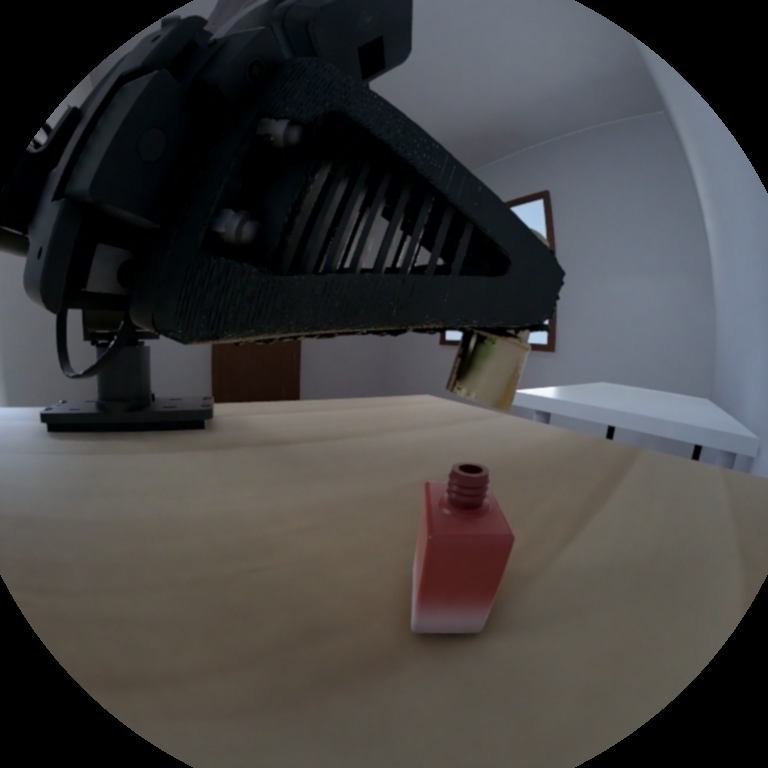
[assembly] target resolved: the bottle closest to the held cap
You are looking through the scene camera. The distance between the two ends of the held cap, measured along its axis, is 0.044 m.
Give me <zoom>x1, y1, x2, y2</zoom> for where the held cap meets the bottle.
<zoom>410, 280, 610, 480</zoom>
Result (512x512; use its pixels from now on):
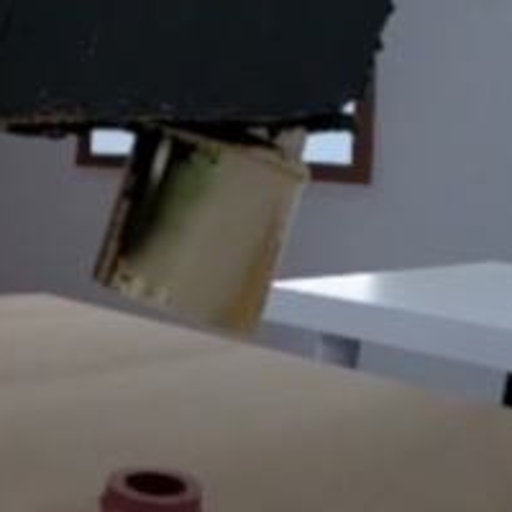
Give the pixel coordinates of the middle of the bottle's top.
[155, 483]
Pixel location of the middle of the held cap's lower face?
[173, 303]
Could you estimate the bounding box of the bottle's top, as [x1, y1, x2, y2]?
[106, 465, 203, 503]
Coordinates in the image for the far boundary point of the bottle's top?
[157, 466]
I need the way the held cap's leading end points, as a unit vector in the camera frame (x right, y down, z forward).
[-0.28, 0.95, 0.15]
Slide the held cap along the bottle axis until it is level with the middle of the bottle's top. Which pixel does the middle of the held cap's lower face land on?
[151, 482]
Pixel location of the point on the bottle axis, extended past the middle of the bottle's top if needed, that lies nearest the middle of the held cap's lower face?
[177, 304]
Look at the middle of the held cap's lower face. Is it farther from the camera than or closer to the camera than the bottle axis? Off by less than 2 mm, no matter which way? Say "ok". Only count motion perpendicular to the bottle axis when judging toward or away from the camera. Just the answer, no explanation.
ok
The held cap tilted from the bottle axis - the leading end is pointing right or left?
Left
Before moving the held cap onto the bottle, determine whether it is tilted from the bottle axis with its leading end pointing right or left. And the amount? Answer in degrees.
13° left
